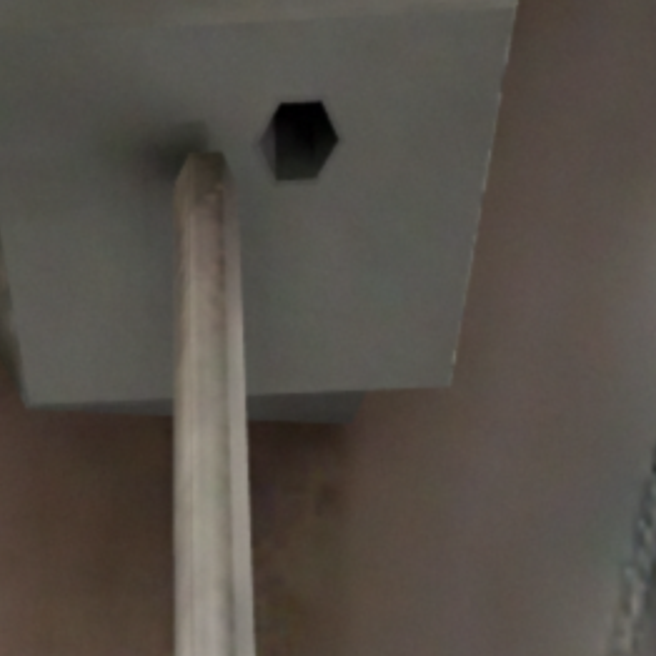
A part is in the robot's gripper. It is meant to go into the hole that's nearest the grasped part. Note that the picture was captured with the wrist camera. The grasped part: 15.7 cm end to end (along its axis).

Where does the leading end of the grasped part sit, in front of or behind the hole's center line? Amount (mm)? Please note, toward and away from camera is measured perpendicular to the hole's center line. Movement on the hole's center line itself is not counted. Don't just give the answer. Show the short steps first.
Leading end at [205, 184], hole at [298, 141]
Gap along the axis ≈ 4.1 mm
Pushed straight in, it lands at [205, 150]
Its miss has a component of 0.3 px away from the viewer
Scale that way ≈ 11.34 px/mm
Offset = 0.3 / 11.34 = 0.0 mm
Final answer: 0.0 mm

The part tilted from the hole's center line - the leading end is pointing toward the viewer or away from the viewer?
away

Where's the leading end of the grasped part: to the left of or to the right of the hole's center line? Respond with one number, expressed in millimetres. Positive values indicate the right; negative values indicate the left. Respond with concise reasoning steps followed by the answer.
Leading end at [205, 184], hole at [298, 141]
Gap along the axis ≈ 4.1 mm
Pushed straight in, it lands at [205, 150]
Its miss has a component of 93.7 px to the left
Scale that way ≈ 11.37 px/mm
Offset = 93.7 / 11.37 = 8.2 mm
Final answer: -8.2

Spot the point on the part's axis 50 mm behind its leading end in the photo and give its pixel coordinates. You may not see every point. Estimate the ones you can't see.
[213, 587]

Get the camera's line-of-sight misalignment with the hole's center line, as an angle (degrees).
36 deg

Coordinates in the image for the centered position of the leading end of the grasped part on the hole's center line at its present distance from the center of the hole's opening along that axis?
[299, 176]
